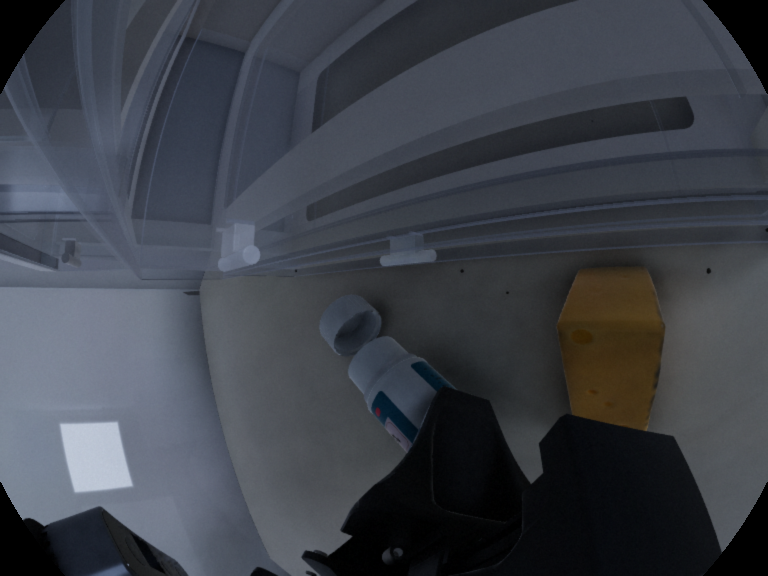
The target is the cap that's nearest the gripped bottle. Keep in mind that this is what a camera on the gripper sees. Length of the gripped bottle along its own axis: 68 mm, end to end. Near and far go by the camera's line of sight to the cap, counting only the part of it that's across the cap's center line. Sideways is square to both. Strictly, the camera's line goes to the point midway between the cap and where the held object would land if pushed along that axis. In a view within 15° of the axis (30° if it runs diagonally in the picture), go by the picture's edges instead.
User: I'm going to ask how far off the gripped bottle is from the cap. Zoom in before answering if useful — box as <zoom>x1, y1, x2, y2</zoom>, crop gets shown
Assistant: <zoom>260, 230, 480, 450</zoom>
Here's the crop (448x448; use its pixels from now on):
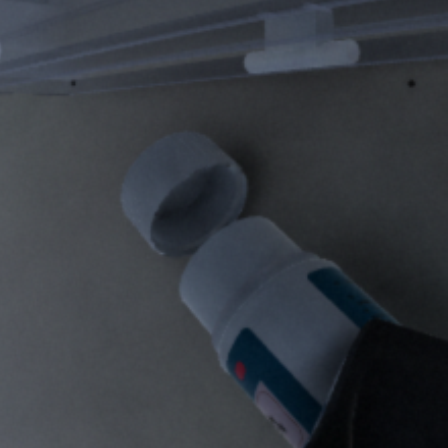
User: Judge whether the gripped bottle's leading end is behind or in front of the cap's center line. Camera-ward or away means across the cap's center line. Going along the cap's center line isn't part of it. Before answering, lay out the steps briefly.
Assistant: Leading end at (230, 264), cap at (200, 212)
Gap along the axis ≈ 26.1 mm
Pushed straight in, it lands at (175, 204)
Its miss has a component of 22.8 px toward the viewer
Scale that way ≈ 2.06 px/mm
Offset = 22.8 / 2.06 = 11.1 mm
So: In front
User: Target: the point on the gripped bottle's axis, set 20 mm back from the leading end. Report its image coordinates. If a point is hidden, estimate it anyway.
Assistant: (279, 315)
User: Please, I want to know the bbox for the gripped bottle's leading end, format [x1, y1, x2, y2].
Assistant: [179, 216, 276, 307]
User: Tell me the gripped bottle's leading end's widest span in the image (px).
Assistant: 119
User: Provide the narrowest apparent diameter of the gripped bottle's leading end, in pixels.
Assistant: 61
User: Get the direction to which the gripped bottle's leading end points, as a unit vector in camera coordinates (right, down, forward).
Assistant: [-0.61, -0.49, 0.62]
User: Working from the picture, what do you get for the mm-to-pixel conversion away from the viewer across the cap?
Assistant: 2.0
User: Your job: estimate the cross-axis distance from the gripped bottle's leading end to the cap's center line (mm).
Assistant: 11.7
